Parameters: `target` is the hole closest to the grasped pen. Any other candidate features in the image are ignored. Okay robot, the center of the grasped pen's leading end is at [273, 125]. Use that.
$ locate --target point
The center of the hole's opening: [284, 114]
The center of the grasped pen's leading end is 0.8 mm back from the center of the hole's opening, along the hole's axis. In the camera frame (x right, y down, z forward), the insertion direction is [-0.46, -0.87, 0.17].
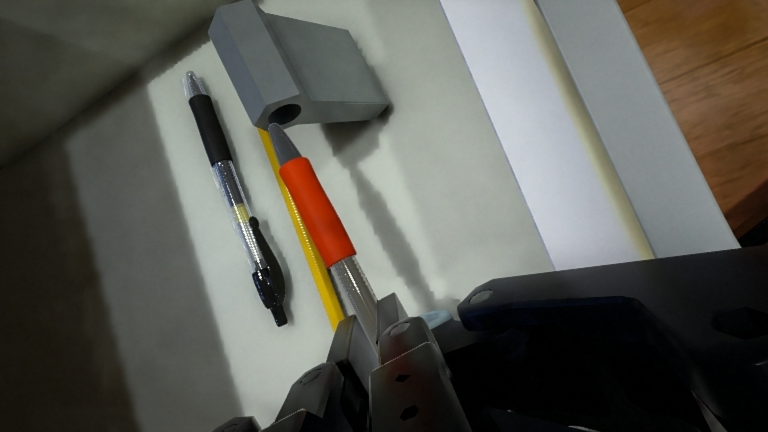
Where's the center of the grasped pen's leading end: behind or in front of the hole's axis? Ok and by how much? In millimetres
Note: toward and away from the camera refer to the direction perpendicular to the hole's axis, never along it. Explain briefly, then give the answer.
Leading end at [273, 125], hole at [284, 114]
Gap along the axis ≈ 0.8 mm
Pushed straight in, it lands at [272, 124]
Its miss has a component of 3.2 px away from the viewer
Scale that way ≈ 1.39 px/mm
Offset = 3.2 / 1.39 = 2.3 mm
=> 2.3 mm behind
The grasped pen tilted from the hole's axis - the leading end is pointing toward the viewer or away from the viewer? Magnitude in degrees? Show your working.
If it were straight, the grasped pen would be seen about 62° from end-on
It's seen about 61° from end-on
Its back end leans 62 - 61 = 1° toward the viewer, so its leading end points away from the viewer
=> 1° away
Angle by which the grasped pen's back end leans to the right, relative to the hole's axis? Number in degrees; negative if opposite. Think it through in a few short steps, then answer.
Leading end at [273, 125]
50 mm back along its center line: [334, 247]
If it were straight, that would be at [334, 248]
The difference has a component of 1.1 px to the right
At about 2.98 px/mm, that's 1.1 / 2.98 = 0.4 mm
Its back end leans asin(0.4 / 50) = 0° that way
=> 0
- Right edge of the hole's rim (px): [301, 107]
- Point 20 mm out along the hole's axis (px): [308, 162]
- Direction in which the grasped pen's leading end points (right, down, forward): [-0.47, -0.86, 0.19]
